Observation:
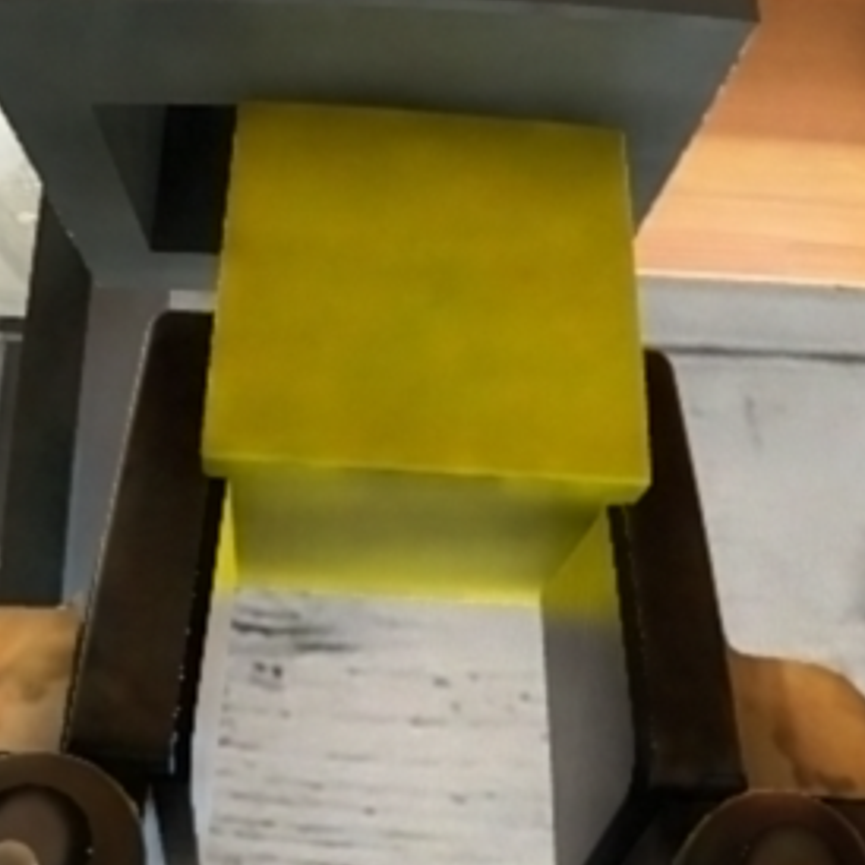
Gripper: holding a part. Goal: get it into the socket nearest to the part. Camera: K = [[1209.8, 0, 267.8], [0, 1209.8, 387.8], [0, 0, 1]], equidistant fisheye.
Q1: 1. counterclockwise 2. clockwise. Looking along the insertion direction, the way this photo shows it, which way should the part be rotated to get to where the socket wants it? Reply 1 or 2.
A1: 1

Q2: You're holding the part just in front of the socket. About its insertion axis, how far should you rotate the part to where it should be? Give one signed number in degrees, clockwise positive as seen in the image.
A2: -3°

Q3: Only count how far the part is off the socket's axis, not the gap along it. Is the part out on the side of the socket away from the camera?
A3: No

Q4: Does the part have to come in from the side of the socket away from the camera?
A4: No

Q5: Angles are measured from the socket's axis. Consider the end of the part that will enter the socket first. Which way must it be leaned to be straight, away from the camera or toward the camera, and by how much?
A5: Toward the camera, 10°

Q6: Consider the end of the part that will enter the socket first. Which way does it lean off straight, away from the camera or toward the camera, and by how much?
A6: Away from the camera, 10°

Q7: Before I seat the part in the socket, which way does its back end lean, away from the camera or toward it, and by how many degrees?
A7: Toward the camera, by 10 degrees.

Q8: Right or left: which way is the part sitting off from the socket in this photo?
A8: right
